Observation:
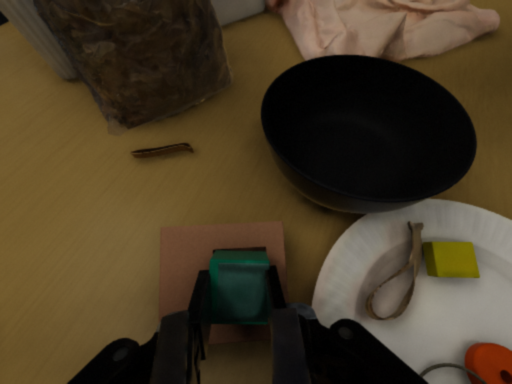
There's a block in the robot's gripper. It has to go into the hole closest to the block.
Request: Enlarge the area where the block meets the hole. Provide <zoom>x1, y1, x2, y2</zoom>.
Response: <zoom>170, 210, 300, 340</zoom>
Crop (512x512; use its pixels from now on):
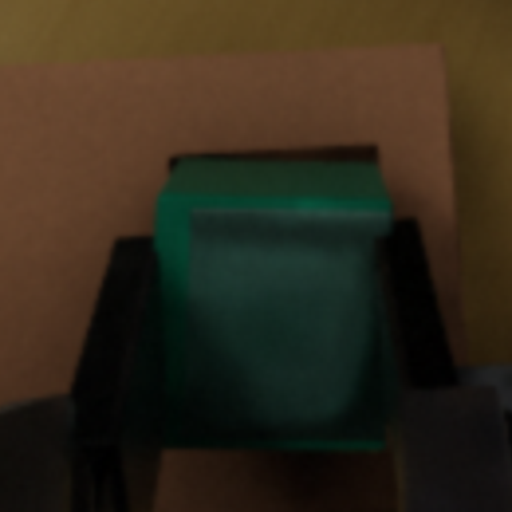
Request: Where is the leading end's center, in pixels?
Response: (275, 265)
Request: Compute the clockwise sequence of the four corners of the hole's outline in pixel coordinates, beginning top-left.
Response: (167, 156), (380, 143), (394, 375), (171, 392)
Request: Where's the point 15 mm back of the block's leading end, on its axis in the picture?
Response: (273, 298)
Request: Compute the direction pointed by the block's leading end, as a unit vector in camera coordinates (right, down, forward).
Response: [-0.04, 0.04, 1.00]
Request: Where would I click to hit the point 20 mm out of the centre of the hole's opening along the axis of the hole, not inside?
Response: (279, 286)
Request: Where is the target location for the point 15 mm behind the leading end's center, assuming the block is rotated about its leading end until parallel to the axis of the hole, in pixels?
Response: (275, 282)
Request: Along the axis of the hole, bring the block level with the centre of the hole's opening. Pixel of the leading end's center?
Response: (275, 261)
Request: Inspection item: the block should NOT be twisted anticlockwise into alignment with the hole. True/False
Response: False
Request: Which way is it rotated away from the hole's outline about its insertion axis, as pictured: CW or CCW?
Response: CW
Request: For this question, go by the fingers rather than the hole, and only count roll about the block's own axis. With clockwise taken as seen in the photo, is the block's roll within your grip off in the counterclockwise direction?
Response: No
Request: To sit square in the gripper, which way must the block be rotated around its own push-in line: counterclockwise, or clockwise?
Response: It must be rotated counterclockwise, by 5.8 degrees.
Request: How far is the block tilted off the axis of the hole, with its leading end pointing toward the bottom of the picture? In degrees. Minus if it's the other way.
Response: -8.6
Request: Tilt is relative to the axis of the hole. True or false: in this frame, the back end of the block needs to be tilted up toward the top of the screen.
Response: True
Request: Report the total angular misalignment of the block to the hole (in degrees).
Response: 8.7 degrees
